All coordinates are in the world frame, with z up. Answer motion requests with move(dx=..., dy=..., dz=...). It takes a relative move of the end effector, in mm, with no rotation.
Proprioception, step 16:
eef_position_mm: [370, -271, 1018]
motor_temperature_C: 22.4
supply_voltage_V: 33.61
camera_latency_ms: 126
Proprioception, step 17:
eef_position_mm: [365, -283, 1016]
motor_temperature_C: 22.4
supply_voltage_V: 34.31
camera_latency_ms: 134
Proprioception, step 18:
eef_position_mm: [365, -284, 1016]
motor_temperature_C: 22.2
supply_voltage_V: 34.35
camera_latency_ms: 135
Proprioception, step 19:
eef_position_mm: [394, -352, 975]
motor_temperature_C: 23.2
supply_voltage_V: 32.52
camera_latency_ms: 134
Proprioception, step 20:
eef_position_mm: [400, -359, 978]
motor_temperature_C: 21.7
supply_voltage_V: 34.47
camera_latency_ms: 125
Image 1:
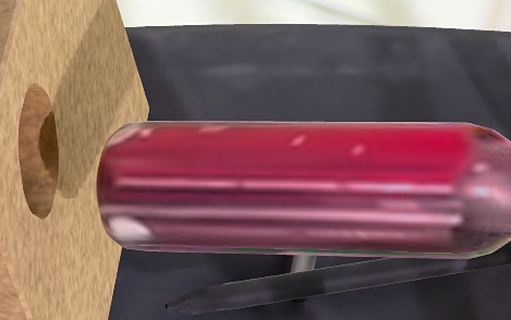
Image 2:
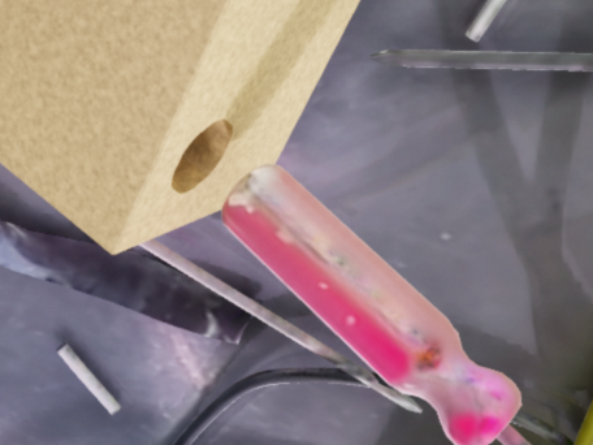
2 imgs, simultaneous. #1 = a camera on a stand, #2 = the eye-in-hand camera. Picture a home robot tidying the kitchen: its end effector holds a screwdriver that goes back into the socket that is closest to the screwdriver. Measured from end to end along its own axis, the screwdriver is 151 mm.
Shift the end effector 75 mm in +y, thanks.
move(dx=0, dy=75, dz=0)

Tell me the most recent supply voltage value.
34.47 V
